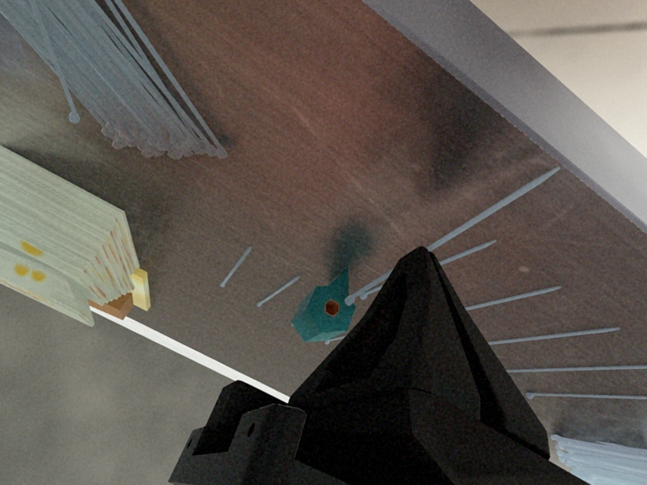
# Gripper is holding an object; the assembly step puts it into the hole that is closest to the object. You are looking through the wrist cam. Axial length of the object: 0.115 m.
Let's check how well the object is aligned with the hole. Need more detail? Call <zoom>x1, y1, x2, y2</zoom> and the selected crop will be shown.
<zoom>300, 250, 400, 350</zoom>
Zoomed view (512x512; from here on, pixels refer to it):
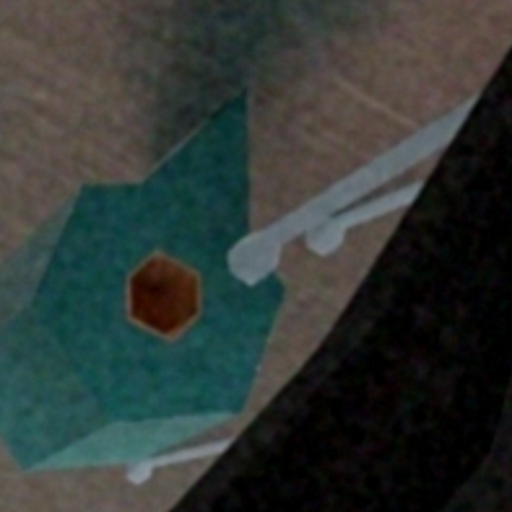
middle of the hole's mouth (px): (164, 295)
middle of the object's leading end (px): (238, 267)
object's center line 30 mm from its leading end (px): (421, 154)
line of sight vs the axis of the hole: 24°
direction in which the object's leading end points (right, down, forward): [-0.52, 0.48, 0.71]
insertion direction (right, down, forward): [-0.32, 0.40, 0.86]
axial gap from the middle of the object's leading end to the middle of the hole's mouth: 23.7 mm
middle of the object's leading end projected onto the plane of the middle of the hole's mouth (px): (161, 318)

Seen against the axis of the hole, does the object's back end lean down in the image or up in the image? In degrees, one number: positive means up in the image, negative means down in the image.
8

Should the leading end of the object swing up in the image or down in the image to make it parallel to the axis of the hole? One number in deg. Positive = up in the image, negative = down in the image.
8

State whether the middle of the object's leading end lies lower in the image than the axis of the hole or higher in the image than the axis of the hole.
lower

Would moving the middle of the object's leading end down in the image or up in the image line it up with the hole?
up

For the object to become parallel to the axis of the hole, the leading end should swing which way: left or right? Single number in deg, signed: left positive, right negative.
-13
